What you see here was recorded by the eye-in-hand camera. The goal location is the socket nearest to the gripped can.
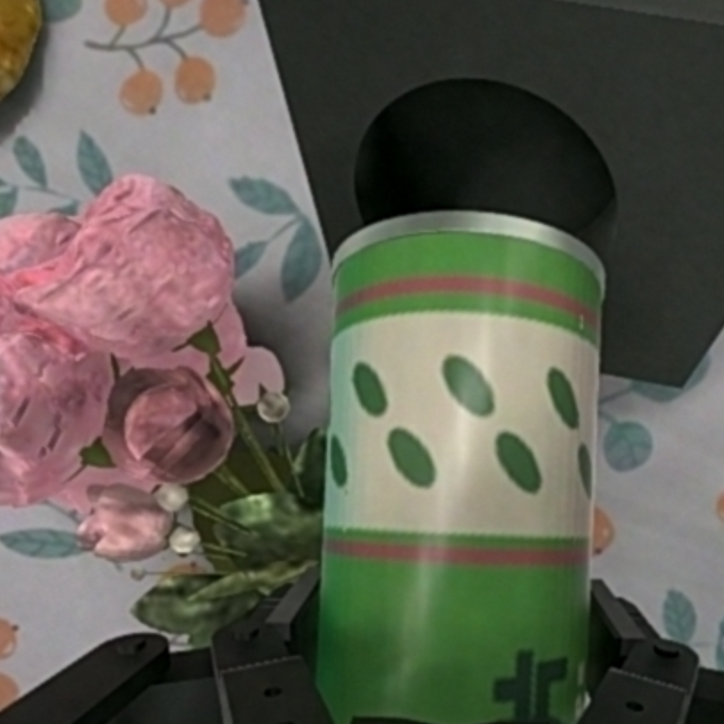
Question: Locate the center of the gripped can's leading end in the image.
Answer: [468, 284]

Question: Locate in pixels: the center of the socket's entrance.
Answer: [482, 220]

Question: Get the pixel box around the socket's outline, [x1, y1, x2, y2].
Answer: [353, 78, 617, 312]

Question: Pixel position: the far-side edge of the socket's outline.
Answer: [460, 306]

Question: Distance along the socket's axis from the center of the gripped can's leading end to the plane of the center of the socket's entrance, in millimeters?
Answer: 23.0 mm

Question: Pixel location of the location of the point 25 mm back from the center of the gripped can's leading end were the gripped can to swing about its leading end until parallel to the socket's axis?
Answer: [447, 366]

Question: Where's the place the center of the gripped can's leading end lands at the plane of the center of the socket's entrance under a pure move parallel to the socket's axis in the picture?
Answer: [486, 216]

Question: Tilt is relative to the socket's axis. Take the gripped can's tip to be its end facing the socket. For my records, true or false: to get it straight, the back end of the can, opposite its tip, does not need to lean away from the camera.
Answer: True

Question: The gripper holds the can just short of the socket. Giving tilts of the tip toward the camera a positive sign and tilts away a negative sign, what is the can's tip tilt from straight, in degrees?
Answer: +18°
